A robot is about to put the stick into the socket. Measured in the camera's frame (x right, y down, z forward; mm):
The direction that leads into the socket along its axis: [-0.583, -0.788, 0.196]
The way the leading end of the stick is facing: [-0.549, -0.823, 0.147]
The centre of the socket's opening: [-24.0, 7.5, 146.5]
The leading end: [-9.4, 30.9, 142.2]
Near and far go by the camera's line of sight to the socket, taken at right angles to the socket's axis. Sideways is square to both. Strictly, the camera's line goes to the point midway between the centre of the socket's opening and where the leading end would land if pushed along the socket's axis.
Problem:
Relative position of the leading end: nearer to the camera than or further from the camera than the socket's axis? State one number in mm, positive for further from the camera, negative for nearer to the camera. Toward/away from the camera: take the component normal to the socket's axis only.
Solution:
+1.5

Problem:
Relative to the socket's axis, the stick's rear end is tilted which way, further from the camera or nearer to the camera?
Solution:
Further

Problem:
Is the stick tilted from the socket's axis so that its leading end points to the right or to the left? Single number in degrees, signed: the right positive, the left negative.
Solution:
+2

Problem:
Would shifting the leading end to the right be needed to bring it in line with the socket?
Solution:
Yes
